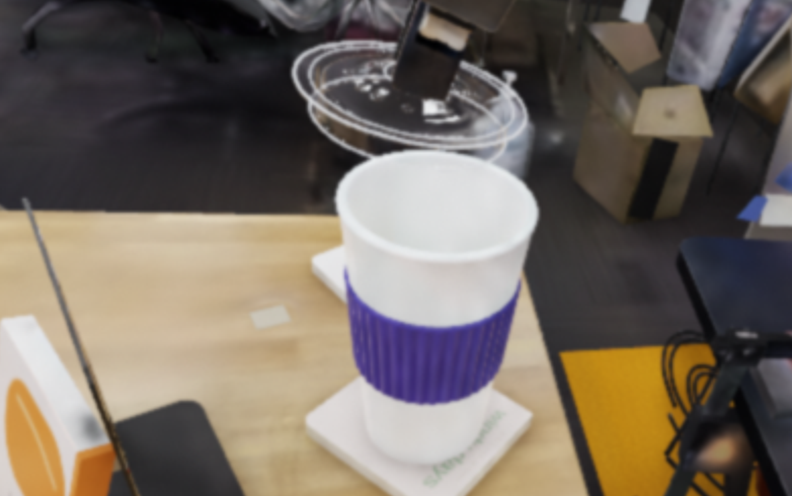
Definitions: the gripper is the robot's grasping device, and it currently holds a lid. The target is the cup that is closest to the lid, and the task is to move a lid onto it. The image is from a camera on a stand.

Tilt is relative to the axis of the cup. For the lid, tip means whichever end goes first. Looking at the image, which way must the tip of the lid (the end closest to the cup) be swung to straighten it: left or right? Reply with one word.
right

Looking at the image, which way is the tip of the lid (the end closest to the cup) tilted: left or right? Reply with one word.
left

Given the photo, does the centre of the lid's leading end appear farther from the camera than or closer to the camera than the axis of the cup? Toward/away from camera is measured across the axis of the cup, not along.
farther

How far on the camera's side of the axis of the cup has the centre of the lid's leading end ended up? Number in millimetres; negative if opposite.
-8.1
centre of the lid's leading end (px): (412, 121)
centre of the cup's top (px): (441, 198)
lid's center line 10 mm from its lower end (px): (415, 99)
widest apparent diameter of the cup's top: 203 px
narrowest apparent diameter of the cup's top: 108 px
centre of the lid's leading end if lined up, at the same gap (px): (445, 133)
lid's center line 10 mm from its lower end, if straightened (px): (413, 99)
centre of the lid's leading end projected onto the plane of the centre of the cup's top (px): (410, 186)
